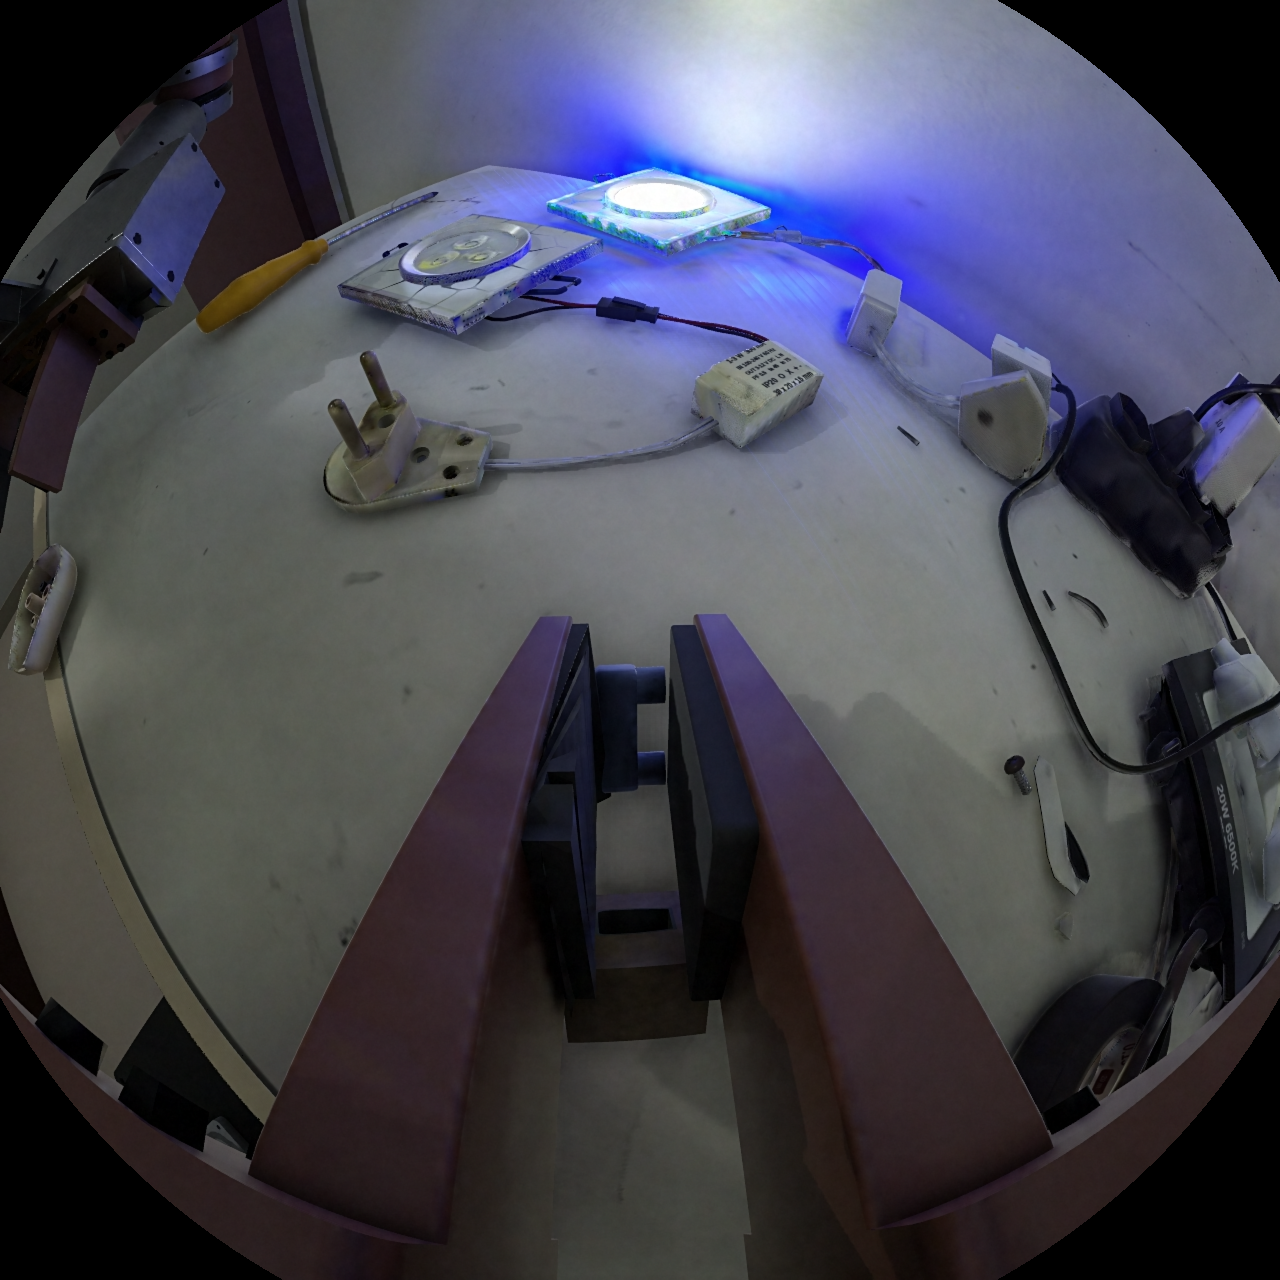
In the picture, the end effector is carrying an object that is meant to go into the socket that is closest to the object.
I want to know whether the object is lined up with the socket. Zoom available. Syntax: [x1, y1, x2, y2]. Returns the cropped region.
[320, 550, 760, 990]
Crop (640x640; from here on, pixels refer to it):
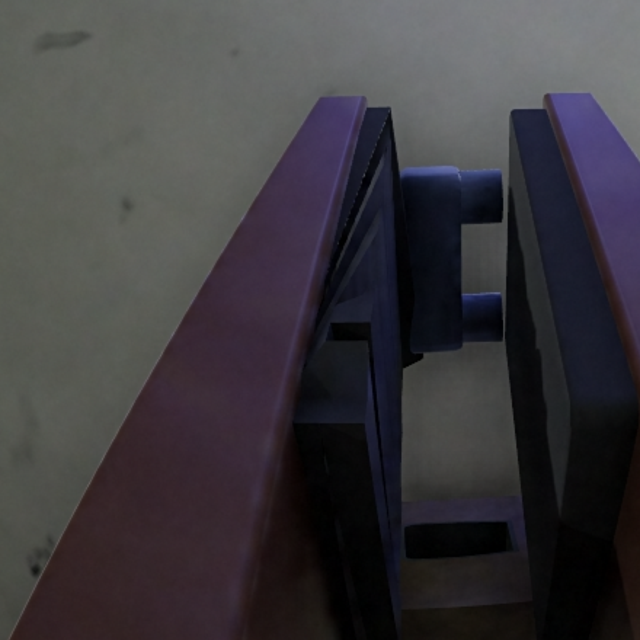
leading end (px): x=453, y=345
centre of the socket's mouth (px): x=457, y=539
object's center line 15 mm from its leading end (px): x=449, y=203
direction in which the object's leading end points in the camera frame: [0.02, 0.98, 0.20]
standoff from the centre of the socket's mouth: 18.1 mm
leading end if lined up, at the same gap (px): x=455, y=378
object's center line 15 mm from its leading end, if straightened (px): x=452, y=198
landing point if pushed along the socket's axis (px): x=454, y=495
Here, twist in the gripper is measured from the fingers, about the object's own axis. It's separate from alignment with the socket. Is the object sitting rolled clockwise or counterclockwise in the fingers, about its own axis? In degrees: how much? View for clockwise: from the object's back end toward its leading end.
counterclockwise, 3°
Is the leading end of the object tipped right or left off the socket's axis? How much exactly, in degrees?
right, 1°
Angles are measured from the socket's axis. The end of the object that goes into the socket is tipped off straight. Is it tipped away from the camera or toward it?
away
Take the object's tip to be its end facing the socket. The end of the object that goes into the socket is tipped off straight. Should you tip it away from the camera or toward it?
toward
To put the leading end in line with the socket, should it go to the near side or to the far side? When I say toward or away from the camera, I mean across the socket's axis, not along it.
near side
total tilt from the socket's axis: 7°
